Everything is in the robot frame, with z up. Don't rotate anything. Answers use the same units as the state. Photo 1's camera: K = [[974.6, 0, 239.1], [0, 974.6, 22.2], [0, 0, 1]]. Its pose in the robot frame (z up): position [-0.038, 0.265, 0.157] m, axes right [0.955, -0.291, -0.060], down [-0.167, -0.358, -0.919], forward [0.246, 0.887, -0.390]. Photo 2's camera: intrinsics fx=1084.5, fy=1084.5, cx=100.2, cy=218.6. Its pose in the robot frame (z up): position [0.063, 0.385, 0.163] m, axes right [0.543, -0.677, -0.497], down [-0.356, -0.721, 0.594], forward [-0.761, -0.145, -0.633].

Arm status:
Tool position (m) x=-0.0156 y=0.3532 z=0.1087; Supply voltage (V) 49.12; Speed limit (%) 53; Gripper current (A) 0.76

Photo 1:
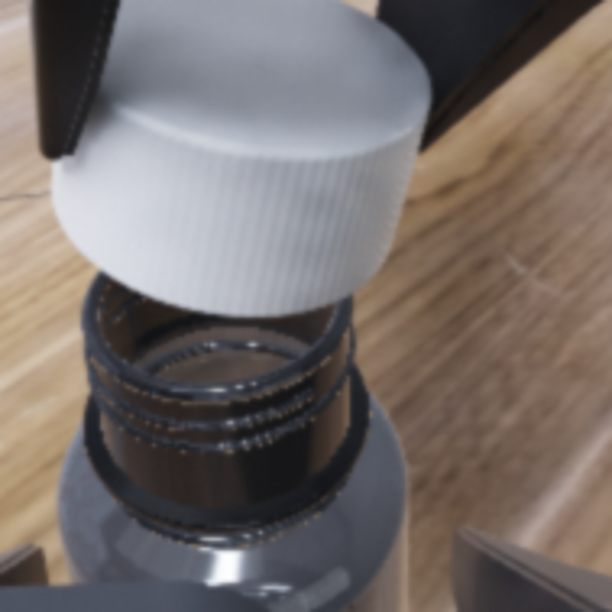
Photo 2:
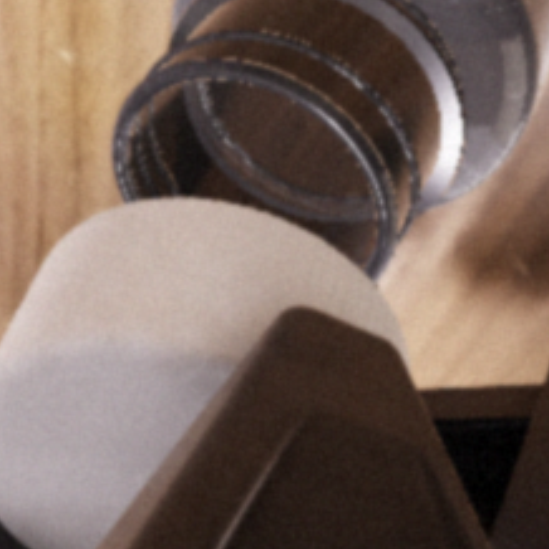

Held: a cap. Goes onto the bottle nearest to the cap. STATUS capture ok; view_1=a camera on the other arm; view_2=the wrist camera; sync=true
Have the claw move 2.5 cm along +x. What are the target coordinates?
x=0.0094 y=0.3532 z=0.1087
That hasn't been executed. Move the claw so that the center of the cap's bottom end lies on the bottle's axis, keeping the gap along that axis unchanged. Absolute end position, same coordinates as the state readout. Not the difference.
x=-0.0160 y=0.3596 z=0.1087
